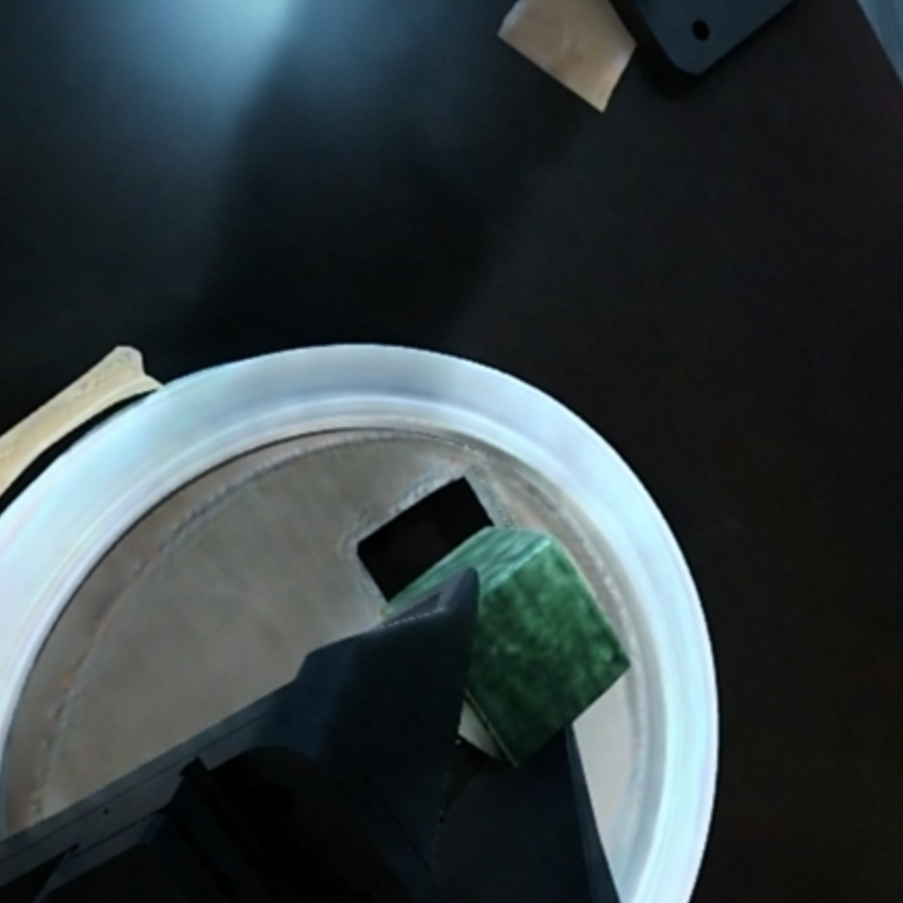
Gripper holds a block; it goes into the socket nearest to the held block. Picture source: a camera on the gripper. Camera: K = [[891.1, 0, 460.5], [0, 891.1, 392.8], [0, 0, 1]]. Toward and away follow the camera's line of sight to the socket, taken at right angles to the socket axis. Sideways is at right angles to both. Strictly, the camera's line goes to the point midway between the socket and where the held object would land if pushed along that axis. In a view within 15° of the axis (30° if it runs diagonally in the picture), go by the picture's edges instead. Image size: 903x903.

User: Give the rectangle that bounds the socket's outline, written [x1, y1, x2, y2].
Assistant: [351, 460, 548, 681]
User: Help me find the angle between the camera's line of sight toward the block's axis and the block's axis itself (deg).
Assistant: 25°
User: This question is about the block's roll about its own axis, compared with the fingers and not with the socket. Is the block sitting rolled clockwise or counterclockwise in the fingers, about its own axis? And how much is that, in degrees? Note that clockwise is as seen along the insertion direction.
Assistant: 0°
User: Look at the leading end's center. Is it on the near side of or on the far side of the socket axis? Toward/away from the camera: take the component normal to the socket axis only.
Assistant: Near side
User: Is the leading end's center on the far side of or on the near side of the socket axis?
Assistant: Near side
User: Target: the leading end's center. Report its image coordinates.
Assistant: (470, 625)
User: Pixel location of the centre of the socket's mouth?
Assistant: (454, 569)
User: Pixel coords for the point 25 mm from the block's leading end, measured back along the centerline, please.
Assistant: (525, 647)
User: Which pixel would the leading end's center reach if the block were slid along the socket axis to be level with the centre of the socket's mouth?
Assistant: (431, 608)
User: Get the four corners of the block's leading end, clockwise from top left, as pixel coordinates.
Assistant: (373, 611), (486, 522), (559, 638), (453, 732)
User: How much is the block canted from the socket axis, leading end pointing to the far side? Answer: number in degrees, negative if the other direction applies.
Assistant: 1
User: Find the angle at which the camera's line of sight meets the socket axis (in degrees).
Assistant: 24°
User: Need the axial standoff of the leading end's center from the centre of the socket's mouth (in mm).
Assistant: 22 mm
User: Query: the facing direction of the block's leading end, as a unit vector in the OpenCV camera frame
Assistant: [-0.38, 0.09, 0.92]
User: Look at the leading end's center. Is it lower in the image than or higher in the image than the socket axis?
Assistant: Lower
